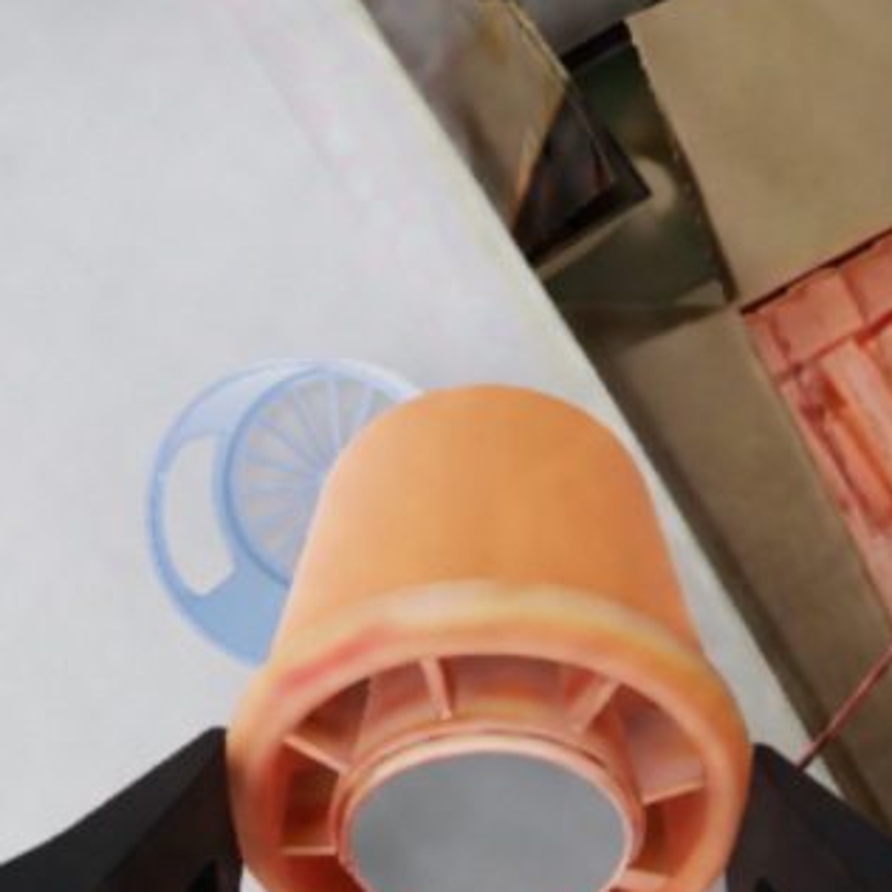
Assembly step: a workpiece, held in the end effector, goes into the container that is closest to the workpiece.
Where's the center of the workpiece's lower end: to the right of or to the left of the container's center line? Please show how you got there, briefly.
Leading end at [485, 536], container at [298, 521]
Gap along the axis ≈ 26.5 mm
Pushed straight in, it lands at [486, 509]
Its miss has a component of 188.1 px to the right
Scale that way ≈ 5.83 px/mm
Offset = 188.1 / 5.83 = 32.3 mm
Answer: Right
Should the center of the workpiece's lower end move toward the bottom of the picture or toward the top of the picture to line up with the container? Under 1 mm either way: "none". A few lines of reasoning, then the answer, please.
Leading end at [485, 536], container at [298, 521]
Gap along the axis ≈ 26.5 mm
Pushed straight in, it lands at [486, 509]
Its miss has a component of 11.6 px toward the top of the picture
Scale that way ≈ 5.79 px/mm
Offset = 11.6 / 5.79 = 2.0 mm
Answer: Down
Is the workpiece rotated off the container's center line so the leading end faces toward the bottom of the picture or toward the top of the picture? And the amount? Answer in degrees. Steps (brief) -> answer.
Leading end at [485, 536]
50 mm back along its center line: [487, 787]
If it were straight, that would be at [484, 622]
The difference has a component of 178.5 px toward the bottom of the picture
At about 9.01 px/mm, that's 178.5 / 9.01 = 19.8 mm
Its back end leans asin(19.8 / 50) = 23° that way, so its leading end points toward the top of the picture
Answer: 23 degrees up
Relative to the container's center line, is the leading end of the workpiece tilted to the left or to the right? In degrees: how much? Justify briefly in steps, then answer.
Leading end at [485, 536]
50 mm back along its center line: [487, 787]
If it were straight, that would be at [484, 622]
The difference has a component of 3.5 px to the right
At about 9.58 px/mm, that's 3.5 / 9.58 = 0.4 mm
Its back end leans asin(0.4 / 50) = 0° that way
Answer: 0 degrees
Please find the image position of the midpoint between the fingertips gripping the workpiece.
[488, 784]
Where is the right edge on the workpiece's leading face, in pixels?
[653, 536]
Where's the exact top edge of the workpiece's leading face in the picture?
[486, 382]
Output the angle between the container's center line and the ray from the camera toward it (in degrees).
14
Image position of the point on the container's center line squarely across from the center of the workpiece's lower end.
[267, 549]
